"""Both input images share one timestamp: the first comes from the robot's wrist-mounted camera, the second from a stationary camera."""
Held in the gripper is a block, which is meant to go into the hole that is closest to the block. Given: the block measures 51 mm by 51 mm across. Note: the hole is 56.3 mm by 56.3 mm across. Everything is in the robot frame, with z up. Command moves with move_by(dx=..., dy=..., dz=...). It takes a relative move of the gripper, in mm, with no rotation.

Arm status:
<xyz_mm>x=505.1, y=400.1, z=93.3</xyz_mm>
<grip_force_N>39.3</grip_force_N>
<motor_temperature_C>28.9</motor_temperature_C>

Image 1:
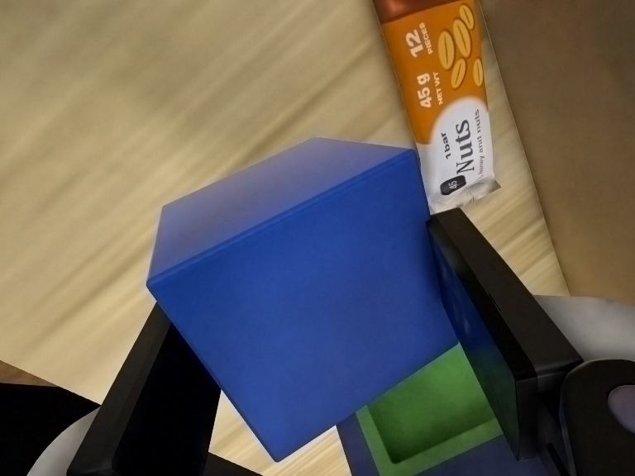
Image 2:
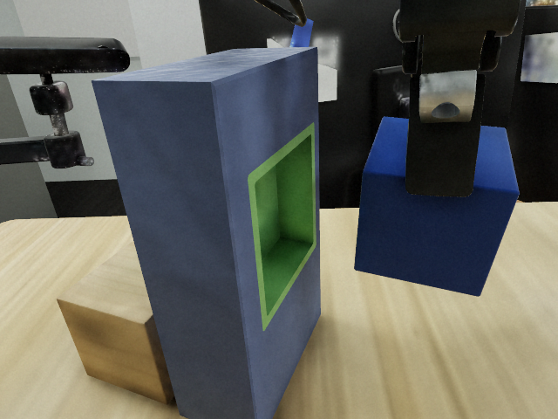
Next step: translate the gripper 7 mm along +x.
move_by(dx=7.0, dy=0.0, dz=0.0)
